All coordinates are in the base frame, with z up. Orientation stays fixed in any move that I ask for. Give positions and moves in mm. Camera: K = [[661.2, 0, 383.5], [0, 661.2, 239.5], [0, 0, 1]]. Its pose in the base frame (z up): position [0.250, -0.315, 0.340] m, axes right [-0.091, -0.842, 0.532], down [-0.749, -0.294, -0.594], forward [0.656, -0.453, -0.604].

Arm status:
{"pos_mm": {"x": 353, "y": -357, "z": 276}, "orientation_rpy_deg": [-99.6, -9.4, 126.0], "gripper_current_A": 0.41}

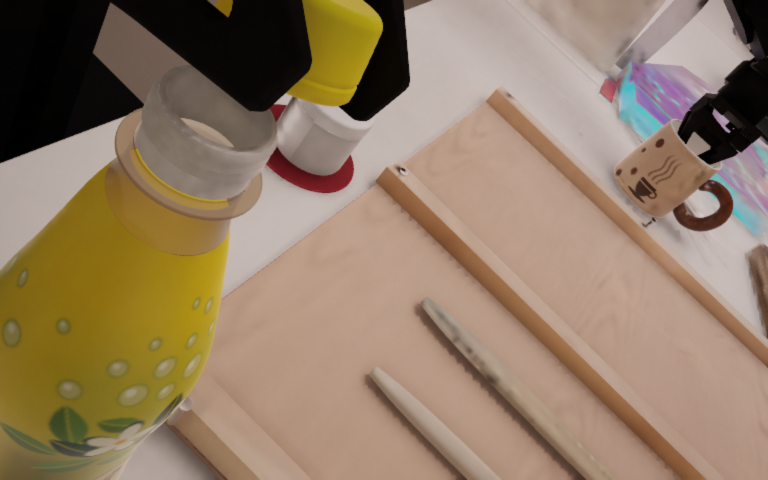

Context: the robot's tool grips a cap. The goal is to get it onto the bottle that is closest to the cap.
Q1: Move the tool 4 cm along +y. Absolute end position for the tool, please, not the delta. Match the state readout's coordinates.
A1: {"x": 353, "y": -317, "z": 276}
